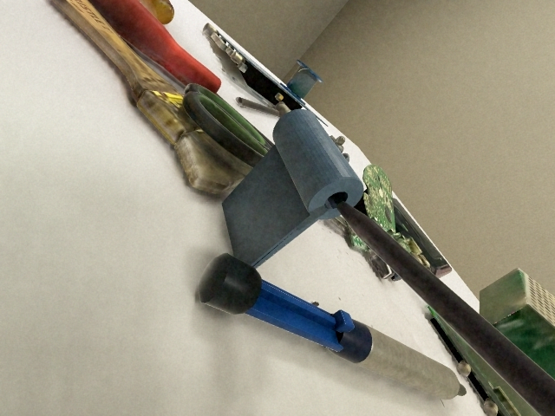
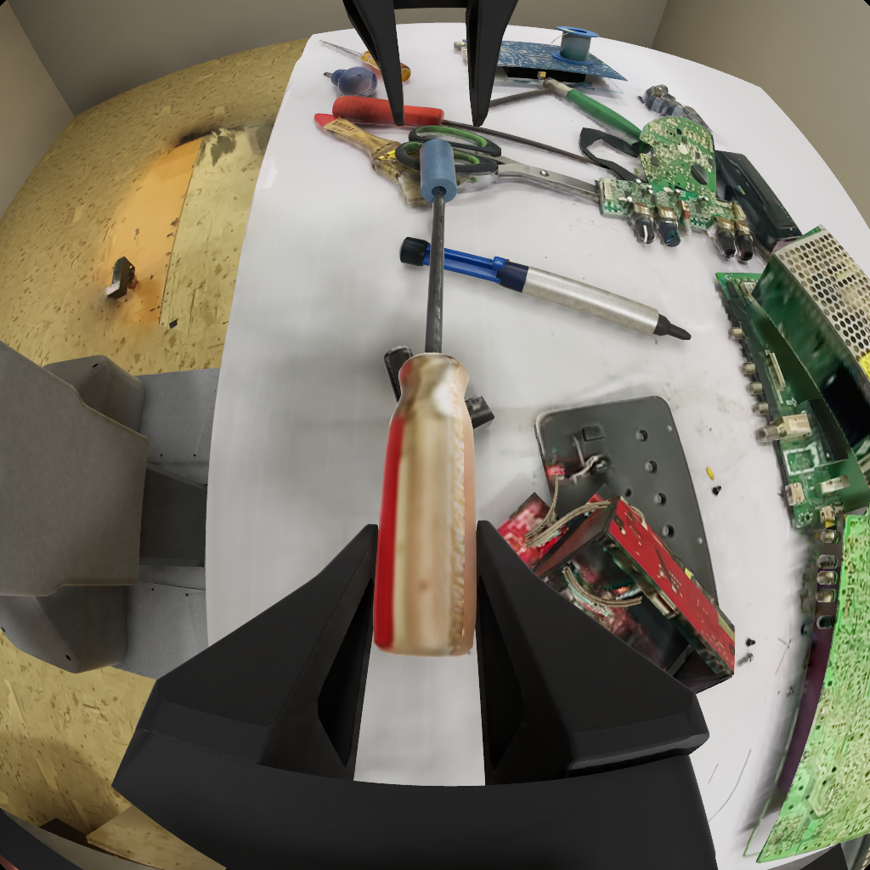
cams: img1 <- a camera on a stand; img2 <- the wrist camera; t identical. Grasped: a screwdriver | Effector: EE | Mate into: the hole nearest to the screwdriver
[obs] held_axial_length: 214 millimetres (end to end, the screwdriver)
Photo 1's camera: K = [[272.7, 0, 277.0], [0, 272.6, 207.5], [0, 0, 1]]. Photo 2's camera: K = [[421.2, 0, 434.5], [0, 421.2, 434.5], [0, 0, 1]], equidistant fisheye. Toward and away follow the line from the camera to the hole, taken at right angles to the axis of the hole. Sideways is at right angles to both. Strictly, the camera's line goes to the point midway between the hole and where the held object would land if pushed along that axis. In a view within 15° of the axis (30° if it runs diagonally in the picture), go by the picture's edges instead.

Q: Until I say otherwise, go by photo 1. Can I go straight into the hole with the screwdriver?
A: No. Swing the screwdriver's tail end 11° left and 7° farther from the camera, pivoting on its leading end. Then slide it straight in.
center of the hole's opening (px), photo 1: [336, 200]
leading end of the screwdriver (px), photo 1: [340, 205]
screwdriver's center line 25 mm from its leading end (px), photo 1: [395, 259]
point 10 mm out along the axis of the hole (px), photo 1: [350, 224]
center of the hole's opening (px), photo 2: [439, 191]
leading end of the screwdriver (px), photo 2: [439, 193]
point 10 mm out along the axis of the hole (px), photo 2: [439, 203]
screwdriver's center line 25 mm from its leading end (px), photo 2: [438, 216]
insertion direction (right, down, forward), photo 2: [-0.03, -0.96, 0.29]
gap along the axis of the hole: 2 mm
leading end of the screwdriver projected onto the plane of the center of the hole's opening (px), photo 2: [439, 190]
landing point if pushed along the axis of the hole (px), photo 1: [337, 199]
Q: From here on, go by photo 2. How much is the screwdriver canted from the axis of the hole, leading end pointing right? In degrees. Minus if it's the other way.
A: 3
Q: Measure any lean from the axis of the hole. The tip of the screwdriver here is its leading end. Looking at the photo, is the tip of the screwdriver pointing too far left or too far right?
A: It's pointing too far right.
